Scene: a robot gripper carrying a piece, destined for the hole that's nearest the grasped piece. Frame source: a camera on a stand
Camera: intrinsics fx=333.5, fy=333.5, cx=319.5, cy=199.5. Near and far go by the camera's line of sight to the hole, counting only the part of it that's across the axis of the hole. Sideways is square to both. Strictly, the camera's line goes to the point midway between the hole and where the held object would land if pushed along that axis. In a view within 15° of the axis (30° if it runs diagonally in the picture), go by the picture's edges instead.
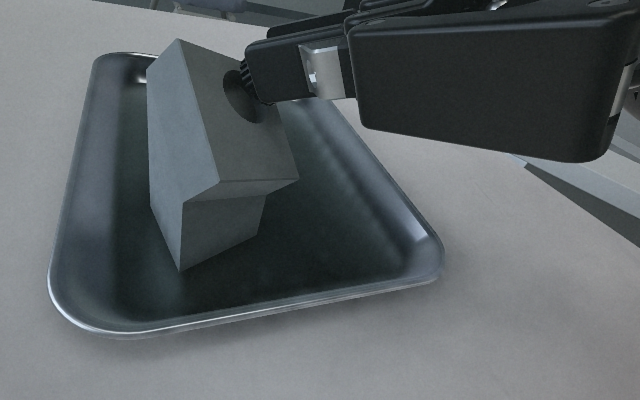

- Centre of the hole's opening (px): [246, 96]
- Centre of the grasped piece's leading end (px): [258, 82]
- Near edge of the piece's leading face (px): [247, 90]
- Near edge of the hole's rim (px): [232, 107]
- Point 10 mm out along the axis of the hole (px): [263, 84]
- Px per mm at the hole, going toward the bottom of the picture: 2.6
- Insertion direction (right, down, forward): [-0.78, 0.31, 0.54]
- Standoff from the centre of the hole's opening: 3 mm
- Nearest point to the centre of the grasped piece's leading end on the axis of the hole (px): [251, 93]
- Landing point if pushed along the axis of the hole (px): [253, 86]

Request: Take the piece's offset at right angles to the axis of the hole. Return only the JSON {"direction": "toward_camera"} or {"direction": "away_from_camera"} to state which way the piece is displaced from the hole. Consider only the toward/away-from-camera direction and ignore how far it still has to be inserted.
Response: {"direction": "away_from_camera"}

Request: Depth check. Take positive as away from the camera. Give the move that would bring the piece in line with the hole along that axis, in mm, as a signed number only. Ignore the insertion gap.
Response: -9
